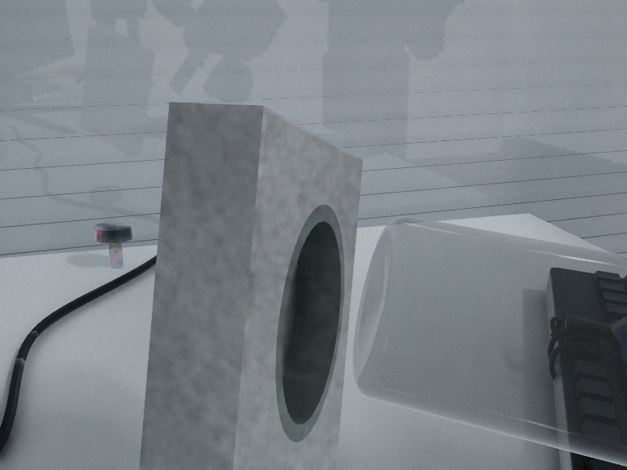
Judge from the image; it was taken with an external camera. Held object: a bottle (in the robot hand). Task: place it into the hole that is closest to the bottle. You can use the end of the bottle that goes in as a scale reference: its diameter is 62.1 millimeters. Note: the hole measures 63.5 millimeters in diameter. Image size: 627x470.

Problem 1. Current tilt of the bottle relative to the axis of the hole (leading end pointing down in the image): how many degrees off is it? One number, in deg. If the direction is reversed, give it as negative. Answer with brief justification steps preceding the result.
Leading end at (372, 302)
50 mm back along its center line: (524, 336)
If it were straight, that would be at (526, 320)
The difference has a component of 15.7 px down in the image
At about 3.15 px/mm, that's 15.7 / 3.15 = 5.0 mm
Its back end leans asin(5.0 / 50) = 6° that way, so its leading end points up in the image
So: -6
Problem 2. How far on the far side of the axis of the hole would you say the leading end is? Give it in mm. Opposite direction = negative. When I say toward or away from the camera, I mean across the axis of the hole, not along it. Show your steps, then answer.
Leading end at (372, 302), hole at (315, 321)
Gap along the axis ≈ 14.0 mm
Pushed straight in, it lands at (333, 298)
Its miss has a component of 14.9 px farther from the camera
Scale that way ≈ 0.76 px/mm
Offset = 14.9 / 0.76 = 19.6 mm
So: +19.6
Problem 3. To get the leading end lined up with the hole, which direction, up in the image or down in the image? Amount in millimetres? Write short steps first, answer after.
Leading end at (372, 302), hole at (315, 321)
Gap along the axis ≈ 14.0 mm
Pushed straight in, it lands at (333, 298)
Its miss has a component of 25.2 px up in the image
Scale that way ≈ 3.05 px/mm
Offset = 25.2 / 3.05 = 8.3 mm
So: 8.3 mm down
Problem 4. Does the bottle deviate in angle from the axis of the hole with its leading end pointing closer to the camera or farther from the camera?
closer
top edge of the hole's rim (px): (327, 222)
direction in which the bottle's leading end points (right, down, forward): [-0.95, -0.19, 0.26]
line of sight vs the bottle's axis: 81 degrees
